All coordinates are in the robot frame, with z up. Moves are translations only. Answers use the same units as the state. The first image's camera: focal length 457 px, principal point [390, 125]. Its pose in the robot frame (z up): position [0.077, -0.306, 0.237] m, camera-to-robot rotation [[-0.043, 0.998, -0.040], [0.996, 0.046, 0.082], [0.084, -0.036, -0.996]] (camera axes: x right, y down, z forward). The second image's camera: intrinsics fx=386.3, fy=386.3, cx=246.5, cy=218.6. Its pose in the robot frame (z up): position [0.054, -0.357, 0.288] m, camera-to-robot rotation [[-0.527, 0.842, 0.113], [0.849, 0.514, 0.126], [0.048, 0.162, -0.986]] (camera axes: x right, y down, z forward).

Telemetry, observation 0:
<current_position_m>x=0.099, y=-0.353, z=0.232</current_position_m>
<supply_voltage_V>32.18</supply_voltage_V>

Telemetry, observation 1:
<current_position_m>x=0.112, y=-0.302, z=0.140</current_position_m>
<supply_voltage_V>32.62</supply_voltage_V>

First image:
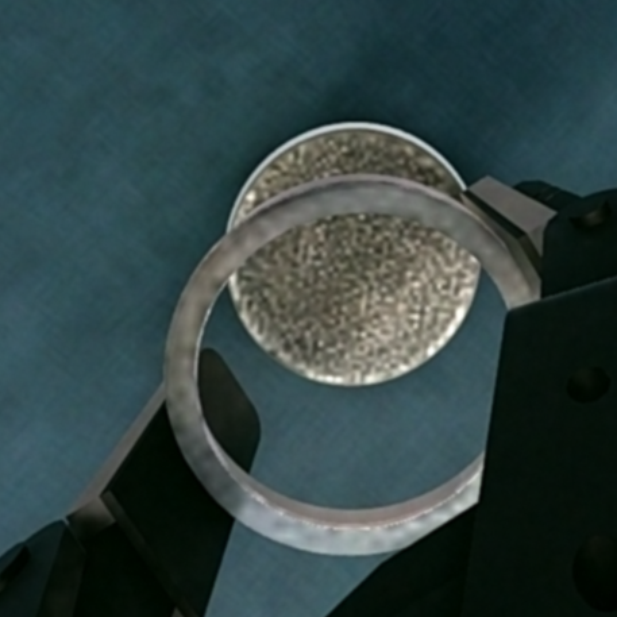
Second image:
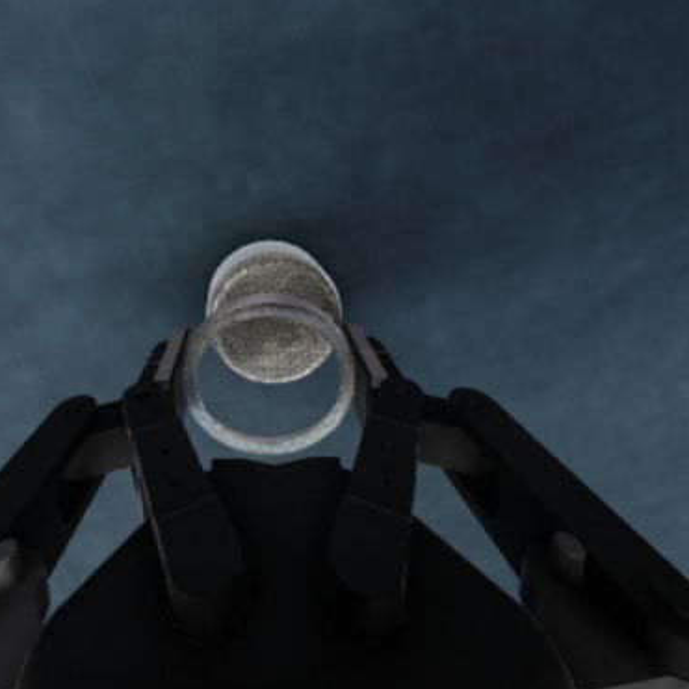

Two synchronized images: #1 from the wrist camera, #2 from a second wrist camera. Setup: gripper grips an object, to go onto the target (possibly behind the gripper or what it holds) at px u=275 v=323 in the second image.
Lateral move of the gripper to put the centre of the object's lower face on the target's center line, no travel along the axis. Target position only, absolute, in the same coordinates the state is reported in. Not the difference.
x=0.100, y=-0.303, z=0.140
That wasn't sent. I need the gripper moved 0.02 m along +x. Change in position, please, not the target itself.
x=0.020, y=0.000, z=0.000
